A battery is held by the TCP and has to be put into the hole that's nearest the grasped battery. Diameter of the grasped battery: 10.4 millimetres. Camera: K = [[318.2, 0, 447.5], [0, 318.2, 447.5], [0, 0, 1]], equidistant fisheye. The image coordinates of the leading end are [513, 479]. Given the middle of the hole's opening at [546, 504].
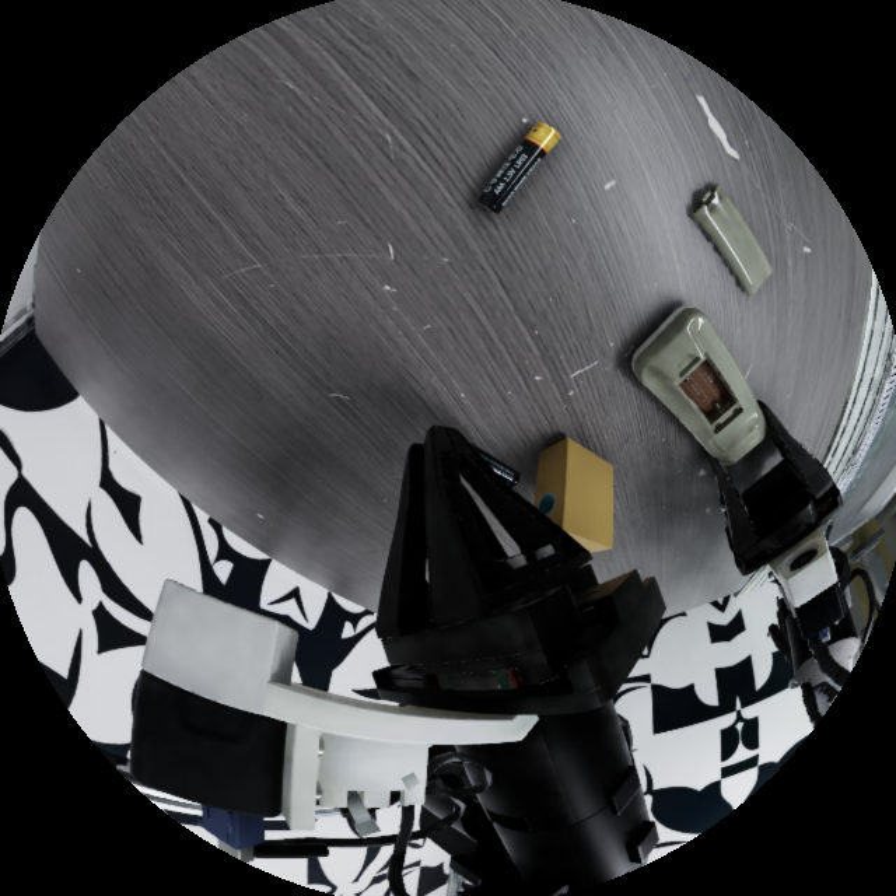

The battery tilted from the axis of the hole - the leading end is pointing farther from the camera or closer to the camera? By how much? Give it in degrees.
farther, 6°

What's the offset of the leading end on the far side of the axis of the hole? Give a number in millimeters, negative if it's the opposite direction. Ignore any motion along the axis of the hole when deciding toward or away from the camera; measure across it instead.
-0.7
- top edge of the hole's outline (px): [550, 494]
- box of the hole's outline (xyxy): [538, 494, 554, 515]
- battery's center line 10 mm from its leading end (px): [500, 471]
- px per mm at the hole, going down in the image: 1.8
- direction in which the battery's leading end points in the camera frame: [0.80, 0.45, 0.40]
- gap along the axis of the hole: 26.7 mm
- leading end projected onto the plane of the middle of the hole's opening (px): [550, 496]
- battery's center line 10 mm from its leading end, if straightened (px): [498, 472]
